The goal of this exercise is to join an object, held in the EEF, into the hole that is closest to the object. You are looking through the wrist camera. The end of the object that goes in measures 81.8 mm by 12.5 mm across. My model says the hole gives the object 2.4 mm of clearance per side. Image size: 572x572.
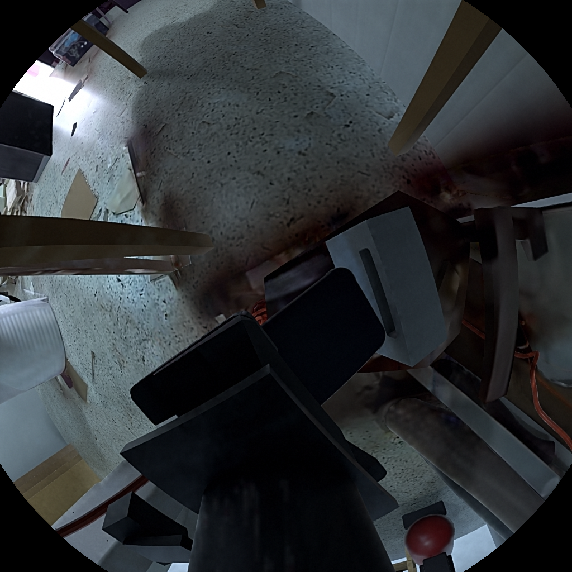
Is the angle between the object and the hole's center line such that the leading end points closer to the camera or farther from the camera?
Farther
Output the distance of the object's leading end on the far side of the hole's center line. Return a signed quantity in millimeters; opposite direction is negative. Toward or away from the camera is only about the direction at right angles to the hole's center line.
0
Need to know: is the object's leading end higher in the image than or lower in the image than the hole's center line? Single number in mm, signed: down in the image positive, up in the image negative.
0
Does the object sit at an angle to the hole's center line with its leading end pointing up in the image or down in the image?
Up
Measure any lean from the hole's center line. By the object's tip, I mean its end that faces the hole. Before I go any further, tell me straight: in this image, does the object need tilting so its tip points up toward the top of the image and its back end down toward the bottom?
No
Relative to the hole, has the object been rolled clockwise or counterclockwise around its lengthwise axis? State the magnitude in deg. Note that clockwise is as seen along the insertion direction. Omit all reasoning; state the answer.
0°
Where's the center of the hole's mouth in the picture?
(379, 295)
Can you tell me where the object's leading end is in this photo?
(366, 301)
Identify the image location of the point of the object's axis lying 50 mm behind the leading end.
(325, 339)
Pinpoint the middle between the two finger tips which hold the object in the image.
(270, 386)
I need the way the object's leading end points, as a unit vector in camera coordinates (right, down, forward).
[0.77, -0.56, 0.30]
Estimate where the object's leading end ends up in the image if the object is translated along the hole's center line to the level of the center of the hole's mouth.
(379, 295)
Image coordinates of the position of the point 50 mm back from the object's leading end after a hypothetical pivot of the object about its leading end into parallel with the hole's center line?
(316, 326)
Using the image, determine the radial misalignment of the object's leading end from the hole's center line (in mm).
0 mm
